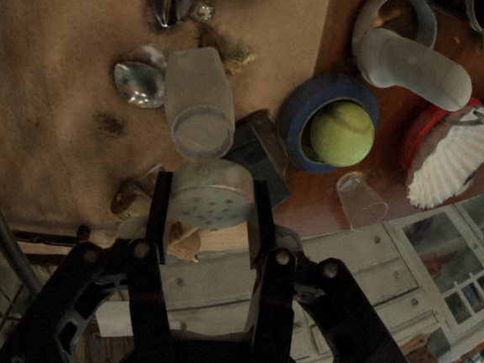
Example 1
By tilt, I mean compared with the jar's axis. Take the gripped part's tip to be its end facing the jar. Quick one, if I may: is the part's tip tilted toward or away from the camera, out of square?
Toward
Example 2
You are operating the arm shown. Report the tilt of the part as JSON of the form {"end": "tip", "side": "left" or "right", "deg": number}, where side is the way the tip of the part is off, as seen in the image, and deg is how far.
{"end": "tip", "side": "right", "deg": 8.4}
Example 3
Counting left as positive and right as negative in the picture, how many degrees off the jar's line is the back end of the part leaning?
8.4°
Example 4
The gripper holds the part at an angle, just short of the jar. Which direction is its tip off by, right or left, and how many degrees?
Right, 8.4 degrees
